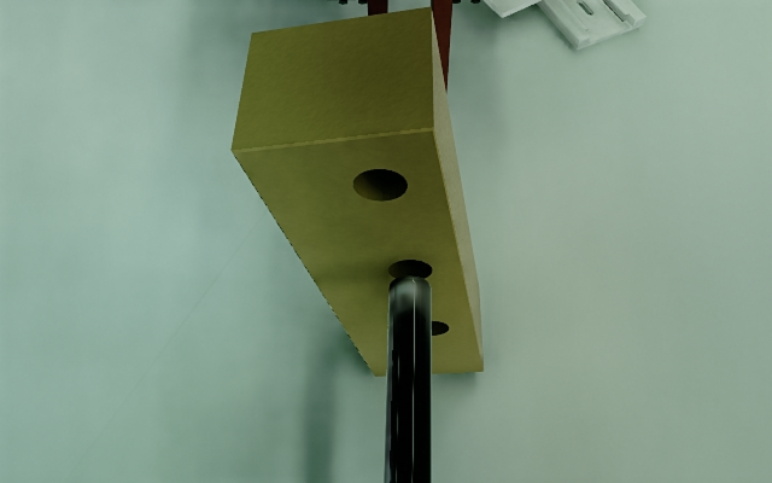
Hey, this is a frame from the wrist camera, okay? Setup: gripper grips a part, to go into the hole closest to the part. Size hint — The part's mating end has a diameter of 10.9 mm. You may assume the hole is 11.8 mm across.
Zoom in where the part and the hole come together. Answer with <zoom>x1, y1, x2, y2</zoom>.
<zoom>270, 210, 490, 430</zoom>
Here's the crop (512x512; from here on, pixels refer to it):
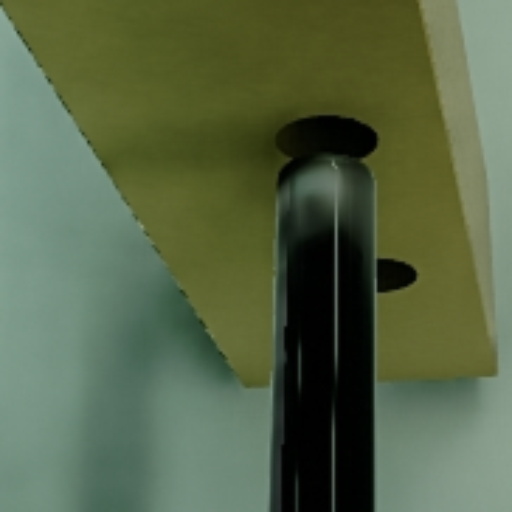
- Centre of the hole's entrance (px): (326, 141)
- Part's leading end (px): (326, 166)
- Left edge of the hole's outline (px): (274, 140)
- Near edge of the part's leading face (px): (326, 147)
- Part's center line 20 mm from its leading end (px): (324, 341)
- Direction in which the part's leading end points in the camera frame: [0.03, -0.90, 0.43]
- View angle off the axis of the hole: 62°
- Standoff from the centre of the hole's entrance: 4.1 mm
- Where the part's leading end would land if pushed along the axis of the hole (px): (326, 133)
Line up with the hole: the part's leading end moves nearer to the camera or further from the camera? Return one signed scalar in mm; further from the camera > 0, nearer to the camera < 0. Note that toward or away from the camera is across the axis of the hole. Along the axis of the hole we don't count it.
1.8
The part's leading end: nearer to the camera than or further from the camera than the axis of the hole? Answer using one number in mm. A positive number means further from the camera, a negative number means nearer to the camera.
-1.8
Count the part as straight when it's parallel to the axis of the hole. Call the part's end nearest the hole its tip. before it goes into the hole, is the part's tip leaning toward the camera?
yes
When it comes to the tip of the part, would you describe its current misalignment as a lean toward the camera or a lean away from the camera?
Toward
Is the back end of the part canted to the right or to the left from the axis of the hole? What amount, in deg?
1° left
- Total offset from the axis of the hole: 1.8 mm
